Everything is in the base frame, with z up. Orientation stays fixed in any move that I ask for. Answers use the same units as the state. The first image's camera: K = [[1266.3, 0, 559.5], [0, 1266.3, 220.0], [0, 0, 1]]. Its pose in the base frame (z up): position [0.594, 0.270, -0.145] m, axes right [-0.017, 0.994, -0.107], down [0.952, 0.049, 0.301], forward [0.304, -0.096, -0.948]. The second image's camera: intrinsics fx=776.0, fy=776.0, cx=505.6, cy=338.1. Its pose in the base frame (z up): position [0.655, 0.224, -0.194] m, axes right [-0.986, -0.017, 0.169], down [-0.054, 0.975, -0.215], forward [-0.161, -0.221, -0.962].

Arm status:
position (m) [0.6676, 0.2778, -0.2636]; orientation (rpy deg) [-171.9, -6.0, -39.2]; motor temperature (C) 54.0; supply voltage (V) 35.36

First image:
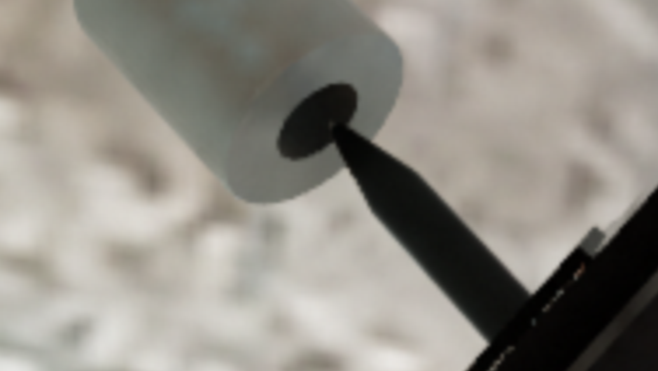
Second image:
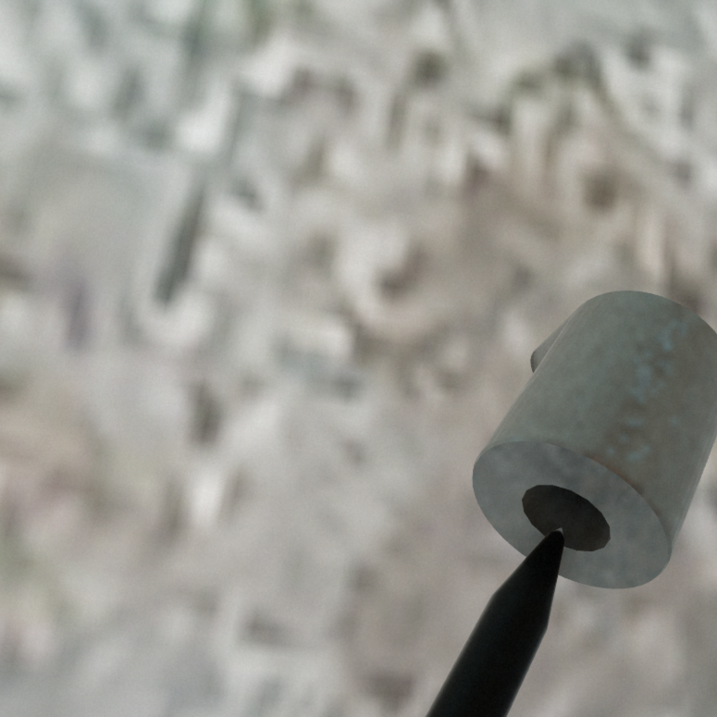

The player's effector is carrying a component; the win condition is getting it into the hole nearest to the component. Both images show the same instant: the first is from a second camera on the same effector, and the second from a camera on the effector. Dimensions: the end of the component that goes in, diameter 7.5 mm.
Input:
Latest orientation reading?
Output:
[-171.9, -6.0, -39.2]
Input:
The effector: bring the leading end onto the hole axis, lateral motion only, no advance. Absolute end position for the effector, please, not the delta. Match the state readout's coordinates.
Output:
[0.6676, 0.2770, -0.2622]
